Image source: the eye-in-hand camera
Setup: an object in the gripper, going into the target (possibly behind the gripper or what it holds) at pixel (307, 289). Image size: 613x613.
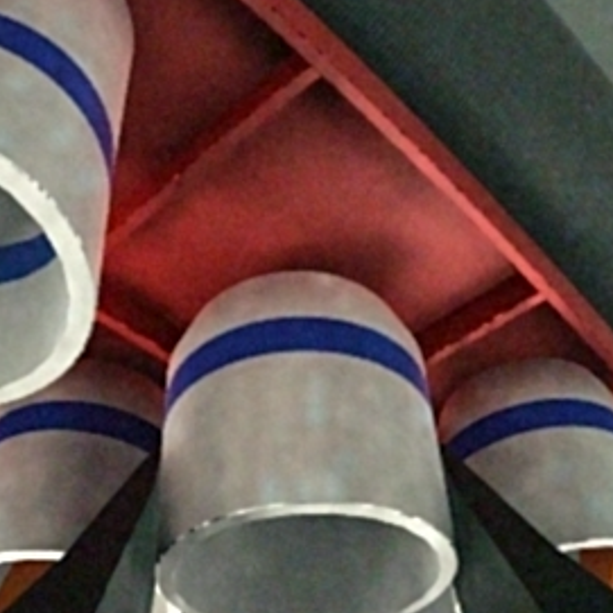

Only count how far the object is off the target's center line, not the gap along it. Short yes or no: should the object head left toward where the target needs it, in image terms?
No
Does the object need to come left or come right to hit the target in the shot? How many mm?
Right, 3.4 mm
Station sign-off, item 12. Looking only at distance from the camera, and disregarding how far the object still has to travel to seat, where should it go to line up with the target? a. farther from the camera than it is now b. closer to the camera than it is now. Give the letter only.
b
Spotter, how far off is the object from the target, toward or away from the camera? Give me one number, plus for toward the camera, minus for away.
-14.2 mm
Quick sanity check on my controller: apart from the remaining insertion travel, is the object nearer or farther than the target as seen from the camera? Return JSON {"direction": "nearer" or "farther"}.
{"direction": "farther"}
